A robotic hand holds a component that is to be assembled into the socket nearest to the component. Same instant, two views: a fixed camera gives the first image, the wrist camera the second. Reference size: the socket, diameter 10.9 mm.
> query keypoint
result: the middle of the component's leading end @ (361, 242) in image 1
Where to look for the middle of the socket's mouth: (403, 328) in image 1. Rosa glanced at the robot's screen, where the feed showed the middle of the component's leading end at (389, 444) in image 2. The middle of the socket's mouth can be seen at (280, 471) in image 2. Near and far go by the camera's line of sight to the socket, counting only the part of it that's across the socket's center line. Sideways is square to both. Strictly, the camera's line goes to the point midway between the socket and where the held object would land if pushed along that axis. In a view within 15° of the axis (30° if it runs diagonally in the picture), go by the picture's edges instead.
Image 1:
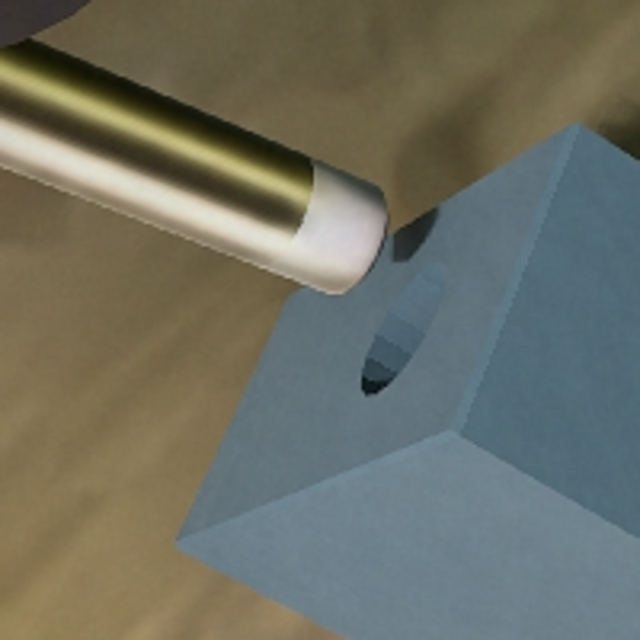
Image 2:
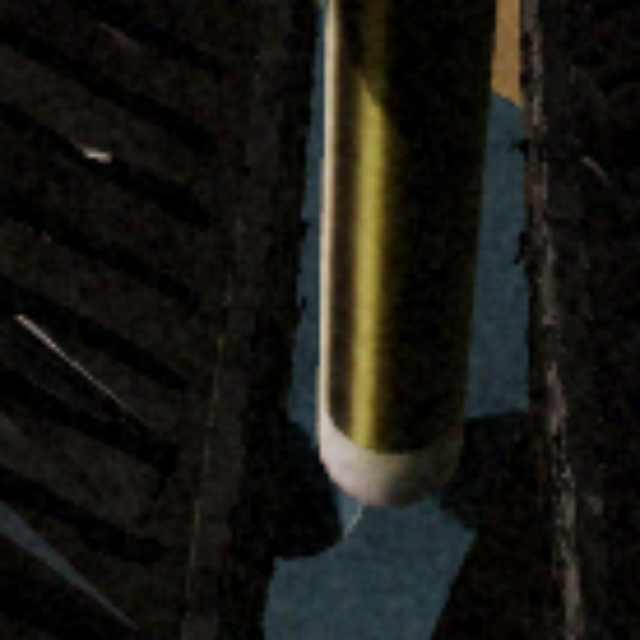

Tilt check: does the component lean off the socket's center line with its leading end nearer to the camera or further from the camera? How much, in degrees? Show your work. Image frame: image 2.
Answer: Leading end at (389, 444)
30 mm back along its center line: (404, 160)
If it were straight, that would be at (541, 155)
The difference has a component of 60.2 px nearer to the camera
At about 15.19 px/mm, that's 60.2 / 15.19 = 4.0 mm
Its back end leans asin(4.0 / 30) = 8° that way, so its leading end points further from the camera
Final answer: 8 degrees further
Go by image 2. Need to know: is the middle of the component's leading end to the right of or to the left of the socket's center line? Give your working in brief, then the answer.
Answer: Leading end at (389, 444), socket at (280, 471)
Gap along the axis ≈ 4.9 mm
Pushed straight in, it lands at (367, 486)
Its miss has a component of 84.7 px to the right
Scale that way ≈ 16.8 px/mm
Offset = 84.7 / 16.8 = 5.0 mm
Final answer: Right
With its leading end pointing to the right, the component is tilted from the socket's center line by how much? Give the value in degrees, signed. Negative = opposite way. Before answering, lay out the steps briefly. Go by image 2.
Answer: Leading end at (389, 444)
30 mm back along its center line: (404, 160)
If it were straight, that would be at (541, 155)
The difference has a component of 119.6 px to the left
At about 18.86 px/mm, that's 119.6 / 18.86 = 6.3 mm
Its back end leans asin(6.3 / 30) = 12° that way, so its leading end points to the right
Final answer: 12
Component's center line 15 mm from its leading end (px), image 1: (183, 169)
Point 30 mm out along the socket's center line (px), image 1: (37, 112)
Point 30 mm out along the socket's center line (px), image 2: (419, 188)
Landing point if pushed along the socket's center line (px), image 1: (416, 275)
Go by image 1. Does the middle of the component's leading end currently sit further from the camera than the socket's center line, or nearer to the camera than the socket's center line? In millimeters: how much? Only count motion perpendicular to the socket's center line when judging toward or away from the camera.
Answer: 4.0 mm further
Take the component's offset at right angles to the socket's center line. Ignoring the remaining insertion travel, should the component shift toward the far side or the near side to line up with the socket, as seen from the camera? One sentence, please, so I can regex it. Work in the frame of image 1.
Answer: It should shift toward the near side.
